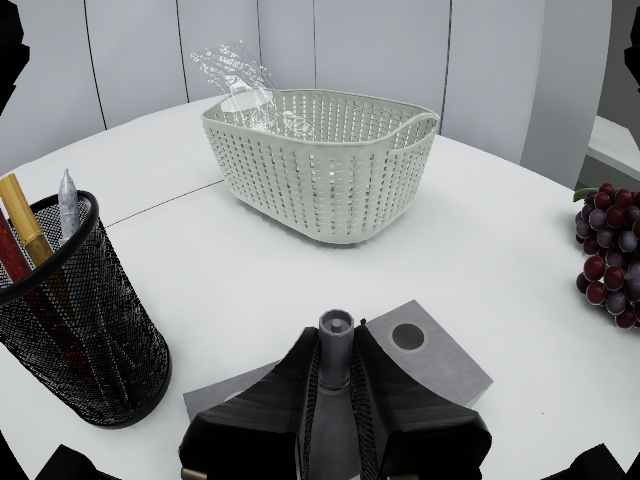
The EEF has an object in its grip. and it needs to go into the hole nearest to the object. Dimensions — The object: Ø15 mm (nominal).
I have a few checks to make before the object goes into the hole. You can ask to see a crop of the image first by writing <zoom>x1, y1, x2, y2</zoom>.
<zoom>270, 300, 390, 420</zoom>
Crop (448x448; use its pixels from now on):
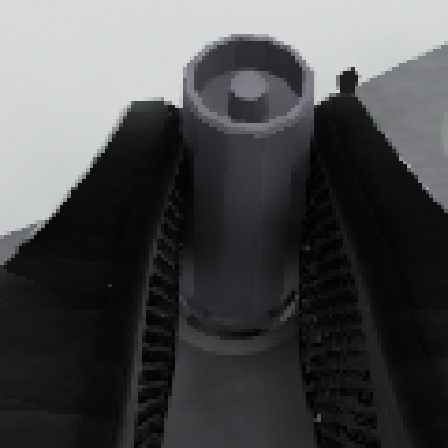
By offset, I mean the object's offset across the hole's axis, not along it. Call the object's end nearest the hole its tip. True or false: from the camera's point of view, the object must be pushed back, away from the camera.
True
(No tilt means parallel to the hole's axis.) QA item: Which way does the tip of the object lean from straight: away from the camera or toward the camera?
The tip leans 2° toward the camera.
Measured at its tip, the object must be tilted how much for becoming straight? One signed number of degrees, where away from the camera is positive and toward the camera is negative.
+2°
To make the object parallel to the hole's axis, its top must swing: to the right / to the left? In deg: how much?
left, 1 deg
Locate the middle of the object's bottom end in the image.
(238, 276)
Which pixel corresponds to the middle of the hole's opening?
(234, 278)
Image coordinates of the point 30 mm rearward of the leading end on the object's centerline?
(246, 121)
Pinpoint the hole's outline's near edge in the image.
(233, 339)
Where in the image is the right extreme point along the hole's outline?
(303, 279)
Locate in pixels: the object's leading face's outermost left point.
(173, 273)
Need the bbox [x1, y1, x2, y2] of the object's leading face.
[173, 223, 302, 331]
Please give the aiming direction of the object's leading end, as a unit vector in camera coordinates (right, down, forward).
[0.01, 0.82, 0.57]
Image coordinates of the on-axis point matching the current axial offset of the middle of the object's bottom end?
(235, 258)
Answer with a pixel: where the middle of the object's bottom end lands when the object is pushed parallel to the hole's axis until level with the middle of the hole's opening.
(237, 295)
